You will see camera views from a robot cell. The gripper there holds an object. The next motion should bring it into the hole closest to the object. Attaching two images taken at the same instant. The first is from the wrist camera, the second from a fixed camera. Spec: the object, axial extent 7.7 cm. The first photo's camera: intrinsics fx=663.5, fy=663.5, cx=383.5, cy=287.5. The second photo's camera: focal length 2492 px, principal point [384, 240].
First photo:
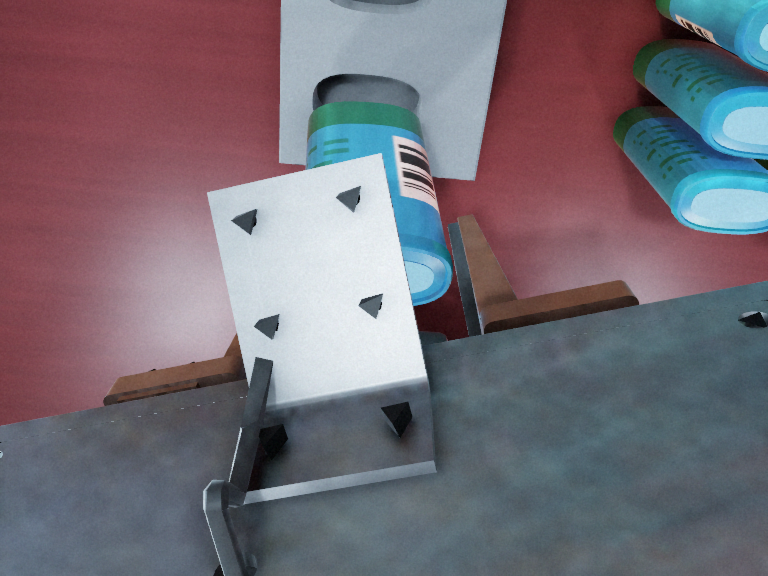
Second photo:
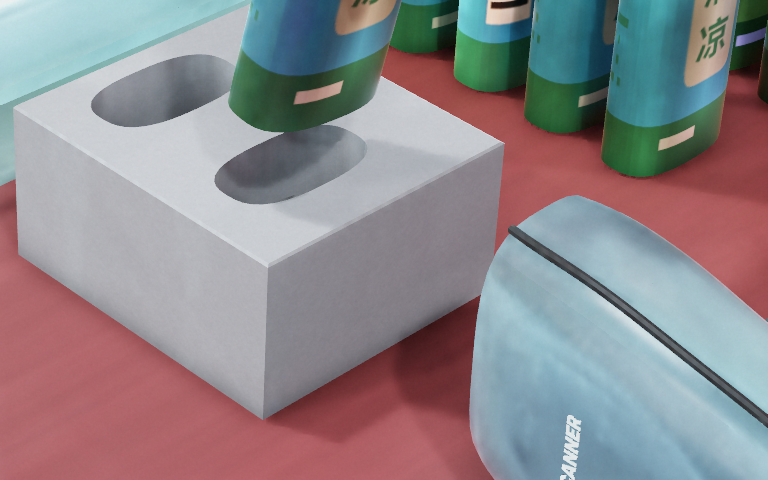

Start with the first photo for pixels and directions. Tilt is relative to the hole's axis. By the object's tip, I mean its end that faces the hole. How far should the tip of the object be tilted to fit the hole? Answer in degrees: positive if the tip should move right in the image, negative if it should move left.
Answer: +4.9°
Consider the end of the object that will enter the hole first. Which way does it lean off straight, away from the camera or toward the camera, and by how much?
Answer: Toward the camera, 9.3°
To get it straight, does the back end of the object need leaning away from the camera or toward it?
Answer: Toward the camera
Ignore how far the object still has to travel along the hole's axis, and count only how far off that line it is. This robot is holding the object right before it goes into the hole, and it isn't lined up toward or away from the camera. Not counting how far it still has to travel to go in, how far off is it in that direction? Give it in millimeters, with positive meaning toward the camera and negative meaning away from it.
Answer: -3 mm
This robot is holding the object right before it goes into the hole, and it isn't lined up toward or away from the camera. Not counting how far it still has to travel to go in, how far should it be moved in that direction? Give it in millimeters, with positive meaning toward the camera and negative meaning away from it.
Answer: +3 mm
